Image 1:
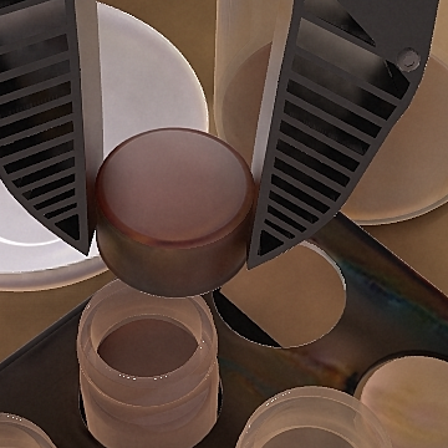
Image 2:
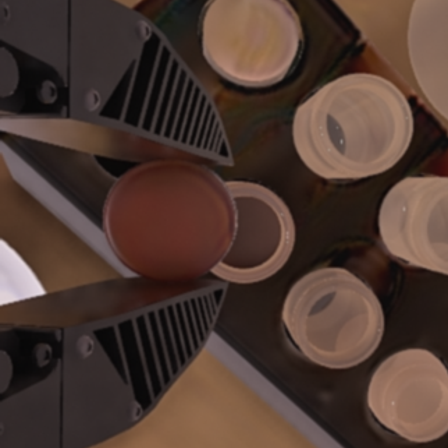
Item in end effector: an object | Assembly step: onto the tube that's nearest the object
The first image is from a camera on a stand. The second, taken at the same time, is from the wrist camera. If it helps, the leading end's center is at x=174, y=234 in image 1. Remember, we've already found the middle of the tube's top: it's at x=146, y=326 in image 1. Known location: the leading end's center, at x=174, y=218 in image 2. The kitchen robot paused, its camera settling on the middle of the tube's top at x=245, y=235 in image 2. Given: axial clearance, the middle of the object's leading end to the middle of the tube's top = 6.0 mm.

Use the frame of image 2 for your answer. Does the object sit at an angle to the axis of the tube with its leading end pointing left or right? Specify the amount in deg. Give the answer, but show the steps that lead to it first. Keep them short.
Leading end at x=174, y=218
10 mm back along its center line: x=172, y=219
If it were straight, that would be at x=172, y=220
The difference has a component of 0.5 px left
At about 4.38 px/mm, that's 0.5 / 4.38 = 0.1 mm
Its rear end leans asin(0.1 / 10) = 1° that way, so its leading end points right
Final answer: right, 1°
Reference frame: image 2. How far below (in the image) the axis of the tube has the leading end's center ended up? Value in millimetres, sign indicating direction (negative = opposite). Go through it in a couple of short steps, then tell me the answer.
Leading end at x=174, y=218, tube at x=245, y=235
Gap along the axis ≈ 6.0 mm
Pushed straight on, it lands at x=176, y=217
Its miss has a component of 19.3 px up in the image
Scale that way ≈ 3.73 px/mm
Offset = 19.3 / 3.73 = 5.2 mm
Final answer: -5.2
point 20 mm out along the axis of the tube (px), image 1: x=142, y=266
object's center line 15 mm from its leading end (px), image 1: x=175, y=184
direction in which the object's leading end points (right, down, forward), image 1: [-0.05, 0.54, 0.84]
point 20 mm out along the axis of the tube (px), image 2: x=249, y=241
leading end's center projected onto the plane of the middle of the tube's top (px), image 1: x=175, y=252
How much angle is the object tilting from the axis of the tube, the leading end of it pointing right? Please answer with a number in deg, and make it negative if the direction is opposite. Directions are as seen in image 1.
-1
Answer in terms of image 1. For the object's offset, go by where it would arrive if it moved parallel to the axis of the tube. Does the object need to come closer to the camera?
Yes.
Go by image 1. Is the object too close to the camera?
No.
